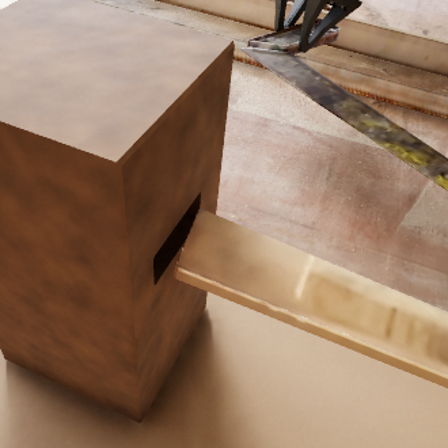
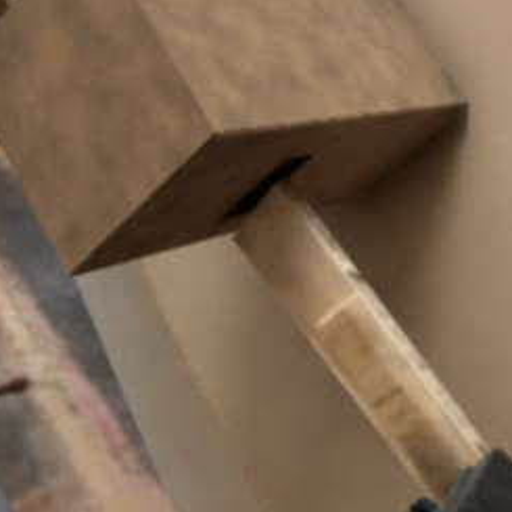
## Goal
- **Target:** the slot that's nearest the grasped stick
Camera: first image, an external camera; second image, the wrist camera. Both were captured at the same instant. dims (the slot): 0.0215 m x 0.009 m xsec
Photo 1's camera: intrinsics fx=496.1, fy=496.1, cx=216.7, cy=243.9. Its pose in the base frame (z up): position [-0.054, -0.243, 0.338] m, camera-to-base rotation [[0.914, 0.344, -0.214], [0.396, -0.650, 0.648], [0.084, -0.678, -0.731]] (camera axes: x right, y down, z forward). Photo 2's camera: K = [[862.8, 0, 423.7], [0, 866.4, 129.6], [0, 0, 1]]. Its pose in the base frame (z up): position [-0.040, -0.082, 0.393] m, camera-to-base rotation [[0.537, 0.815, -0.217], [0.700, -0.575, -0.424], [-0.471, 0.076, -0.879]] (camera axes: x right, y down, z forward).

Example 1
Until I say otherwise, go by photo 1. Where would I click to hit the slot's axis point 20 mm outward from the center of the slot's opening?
(269, 271)

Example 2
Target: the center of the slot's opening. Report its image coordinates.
(178, 237)

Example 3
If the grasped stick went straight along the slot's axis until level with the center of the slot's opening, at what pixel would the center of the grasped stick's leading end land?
(174, 236)

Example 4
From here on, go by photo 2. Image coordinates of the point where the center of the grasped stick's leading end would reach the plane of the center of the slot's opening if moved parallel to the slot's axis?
(252, 194)

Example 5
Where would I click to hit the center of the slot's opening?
(265, 188)

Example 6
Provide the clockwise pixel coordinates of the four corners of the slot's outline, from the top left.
(215, 222), (286, 159), (315, 153), (246, 214)

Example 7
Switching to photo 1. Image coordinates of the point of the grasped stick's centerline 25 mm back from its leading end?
(301, 286)

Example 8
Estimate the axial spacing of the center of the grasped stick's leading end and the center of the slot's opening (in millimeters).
2.0

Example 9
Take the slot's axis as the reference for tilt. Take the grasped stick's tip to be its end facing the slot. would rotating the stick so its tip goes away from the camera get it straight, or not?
yes

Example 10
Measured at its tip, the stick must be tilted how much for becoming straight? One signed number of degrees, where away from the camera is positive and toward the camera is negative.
+7°

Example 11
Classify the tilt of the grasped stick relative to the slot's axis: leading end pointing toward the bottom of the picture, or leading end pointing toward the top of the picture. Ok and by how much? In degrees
1° up

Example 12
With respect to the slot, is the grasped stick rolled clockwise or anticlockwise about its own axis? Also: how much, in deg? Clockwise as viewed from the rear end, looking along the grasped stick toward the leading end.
1° anticlockwise

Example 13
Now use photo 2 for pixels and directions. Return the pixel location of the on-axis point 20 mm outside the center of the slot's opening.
(319, 278)

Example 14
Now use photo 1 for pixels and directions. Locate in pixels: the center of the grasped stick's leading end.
(183, 239)

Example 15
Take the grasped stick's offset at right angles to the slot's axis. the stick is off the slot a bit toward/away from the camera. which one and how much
toward, 2.7 mm

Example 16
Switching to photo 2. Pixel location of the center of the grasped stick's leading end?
(257, 203)
